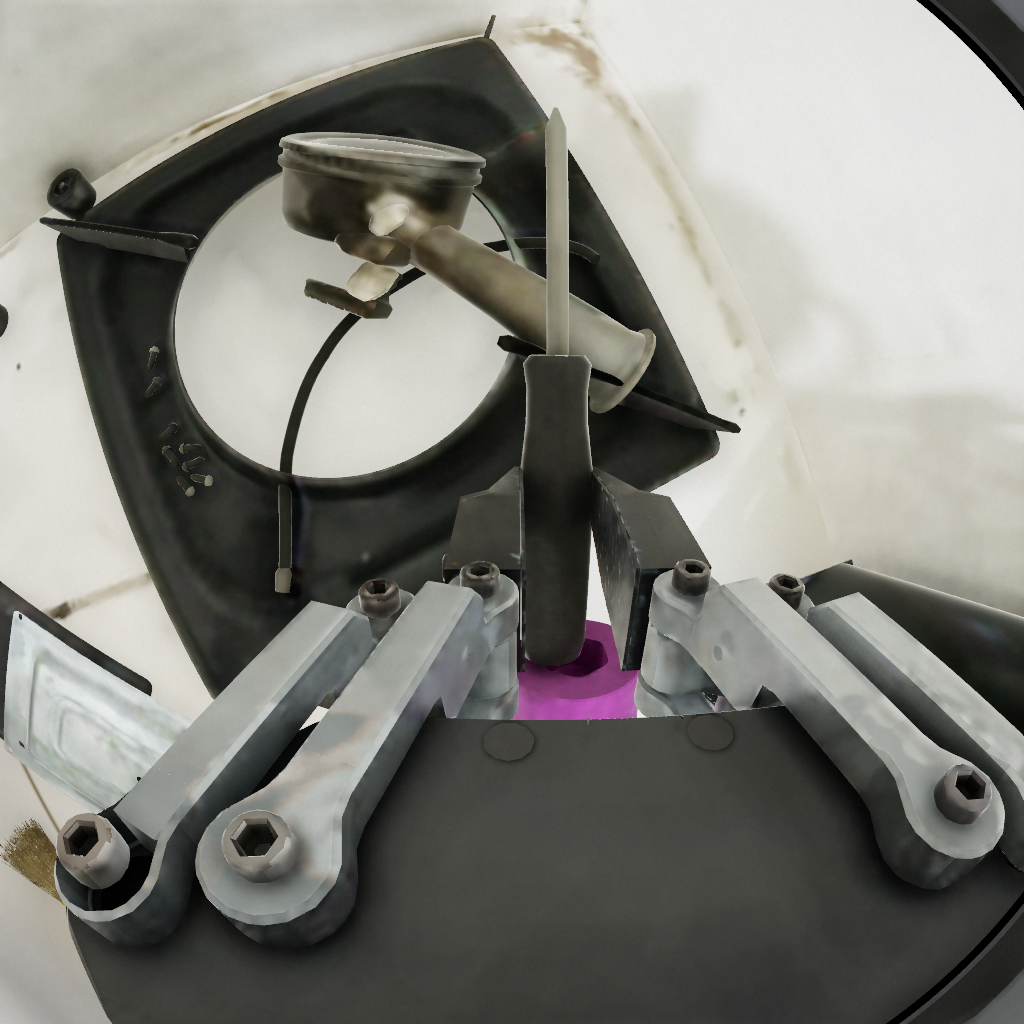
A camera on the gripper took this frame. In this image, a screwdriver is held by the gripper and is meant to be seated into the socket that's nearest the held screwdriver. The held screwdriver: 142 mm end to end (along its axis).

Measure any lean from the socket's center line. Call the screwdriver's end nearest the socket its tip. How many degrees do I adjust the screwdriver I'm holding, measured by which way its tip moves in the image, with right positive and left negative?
3°
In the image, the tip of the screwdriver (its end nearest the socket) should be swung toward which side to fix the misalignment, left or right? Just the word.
right
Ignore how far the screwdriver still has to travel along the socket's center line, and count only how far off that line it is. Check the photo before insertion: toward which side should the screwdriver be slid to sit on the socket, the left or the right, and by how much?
The right, 6.6 mm
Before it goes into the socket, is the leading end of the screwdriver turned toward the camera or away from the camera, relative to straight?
toward
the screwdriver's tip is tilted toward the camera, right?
yes
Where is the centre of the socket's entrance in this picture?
(574, 655)
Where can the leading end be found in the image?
(550, 653)
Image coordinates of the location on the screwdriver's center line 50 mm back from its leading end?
(556, 479)
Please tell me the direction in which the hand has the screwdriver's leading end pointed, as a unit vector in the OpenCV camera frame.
[0.00, 0.95, 0.31]
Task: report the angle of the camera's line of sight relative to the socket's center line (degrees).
53°
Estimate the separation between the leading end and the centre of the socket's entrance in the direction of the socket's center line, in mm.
1.2 mm
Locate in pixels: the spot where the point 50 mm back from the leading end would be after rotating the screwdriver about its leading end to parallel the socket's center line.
(544, 483)
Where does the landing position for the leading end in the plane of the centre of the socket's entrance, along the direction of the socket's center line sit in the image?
(551, 657)
